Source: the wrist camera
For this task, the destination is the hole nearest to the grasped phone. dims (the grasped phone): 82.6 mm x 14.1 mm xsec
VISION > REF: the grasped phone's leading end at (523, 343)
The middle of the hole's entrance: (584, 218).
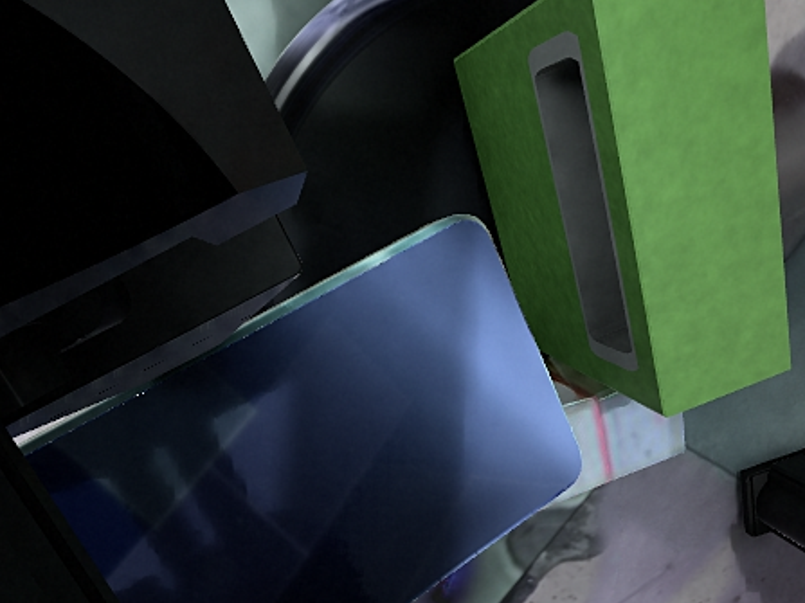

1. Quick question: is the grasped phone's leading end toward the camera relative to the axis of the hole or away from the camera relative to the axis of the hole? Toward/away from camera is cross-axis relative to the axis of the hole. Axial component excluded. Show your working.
Leading end at (523, 343), hole at (584, 218)
Gap along the axis ≈ 35.1 mm
Pushed straight in, it lands at (642, 295)
Its miss has a component of 19.5 px toward the camera
Scale that way ≈ 2.28 px/mm
Offset = 19.5 / 2.28 = 8.6 mm
=> Toward
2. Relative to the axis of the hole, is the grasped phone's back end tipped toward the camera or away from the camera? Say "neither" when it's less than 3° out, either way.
Toward
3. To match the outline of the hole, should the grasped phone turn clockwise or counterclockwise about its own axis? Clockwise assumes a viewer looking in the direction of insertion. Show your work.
Across its leading end, its midline runs from (470, 219) to (570, 455)
Matched to the hole, that would run from (483, 217) to (556, 449)
So it's rolled about 8° counterclockwise
=> Clockwise
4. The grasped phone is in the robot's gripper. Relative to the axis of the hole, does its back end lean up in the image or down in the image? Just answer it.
Down
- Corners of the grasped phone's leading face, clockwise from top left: (456, 224), (486, 214), (589, 462), (553, 449)
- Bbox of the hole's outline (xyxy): [533, 52, 633, 357]
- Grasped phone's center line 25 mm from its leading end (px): (451, 388)
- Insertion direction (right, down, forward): [0.92, -0.38, -0.03]
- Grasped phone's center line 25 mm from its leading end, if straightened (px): (439, 377)
